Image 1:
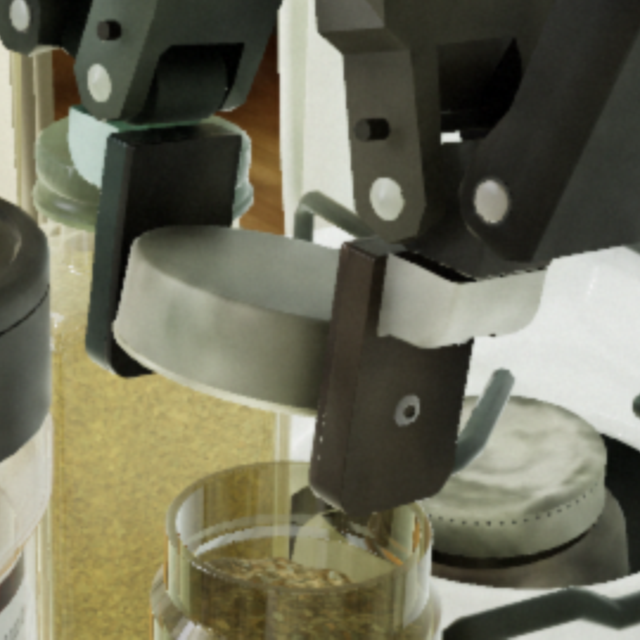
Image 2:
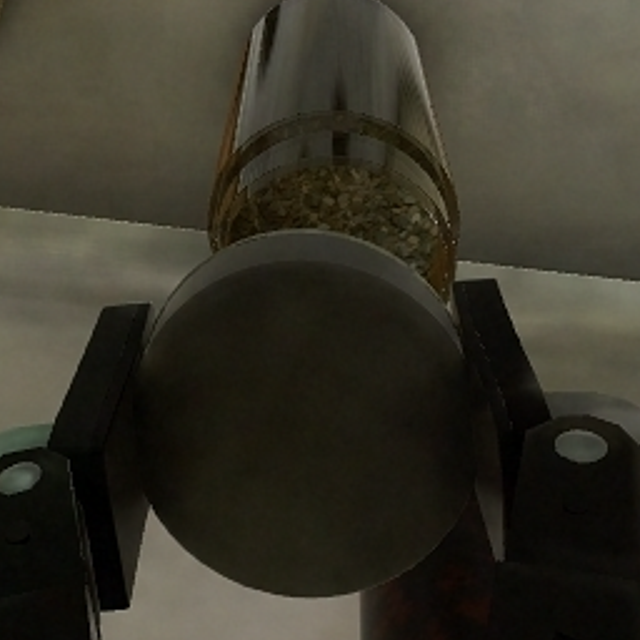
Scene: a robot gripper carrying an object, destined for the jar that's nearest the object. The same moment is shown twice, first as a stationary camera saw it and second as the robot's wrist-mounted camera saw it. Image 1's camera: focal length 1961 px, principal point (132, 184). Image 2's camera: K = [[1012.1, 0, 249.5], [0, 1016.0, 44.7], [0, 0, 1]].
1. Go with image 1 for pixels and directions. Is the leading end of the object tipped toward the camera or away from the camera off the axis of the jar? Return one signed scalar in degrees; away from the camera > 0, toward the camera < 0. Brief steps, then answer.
Leading end at (267, 361)
10 mm back along its center line: (281, 295)
If it were straight, that would be at (268, 296)
The difference has a component of 3.7 px away from the camera
At about 2.76 px/mm, that's 3.7 / 2.76 = 1.3 mm
Its tail end leans asin(1.3 / 10) = 7° that way, so its leading end points toward the camera
Answer: -7

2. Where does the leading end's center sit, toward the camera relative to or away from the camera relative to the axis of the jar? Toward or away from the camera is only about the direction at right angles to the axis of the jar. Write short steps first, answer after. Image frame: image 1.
Image 1: leading end at (267, 361), jar at (297, 522)
Image 2: leading end at (304, 387), jar at (333, 267)
Let g be the gap along the axis, d the offset away from image 1's camera, and s the offset to the right in image 1
s ≈ -5.1 mm
In image 1 it looks 22.5 mm out along the axis: 0.87 g + 0.49 d = 22.5
In image 2 it looks 16.1 mm out along the axis: 0.53 g - 0.53 d - 0.66 s = 16.1
Solving: g = 25.2 mm, d = 1.2 mm
Answer: Away

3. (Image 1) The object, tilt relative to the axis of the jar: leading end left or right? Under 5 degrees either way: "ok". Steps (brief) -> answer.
Leading end at (267, 361)
10 mm back along its center line: (281, 295)
If it were straight, that would be at (268, 296)
The difference has a component of 12.9 px right
At about 7.07 px/mm, that's 12.9 / 7.07 = 1.8 mm
Its tail end leans asin(1.8 / 10) = 10° that way, so its leading end points left
Answer: Left
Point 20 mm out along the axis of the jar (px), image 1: (301, 399)
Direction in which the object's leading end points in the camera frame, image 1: [-0.19, 0.96, 0.22]
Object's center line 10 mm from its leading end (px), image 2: (303, 422)
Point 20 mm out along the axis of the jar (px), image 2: (334, 344)
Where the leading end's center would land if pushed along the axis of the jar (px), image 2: (307, 285)
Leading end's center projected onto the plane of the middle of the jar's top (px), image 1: (263, 516)

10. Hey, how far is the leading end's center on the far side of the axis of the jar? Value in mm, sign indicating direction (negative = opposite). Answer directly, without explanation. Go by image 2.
3.4

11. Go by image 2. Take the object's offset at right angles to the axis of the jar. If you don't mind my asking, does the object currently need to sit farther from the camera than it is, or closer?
closer
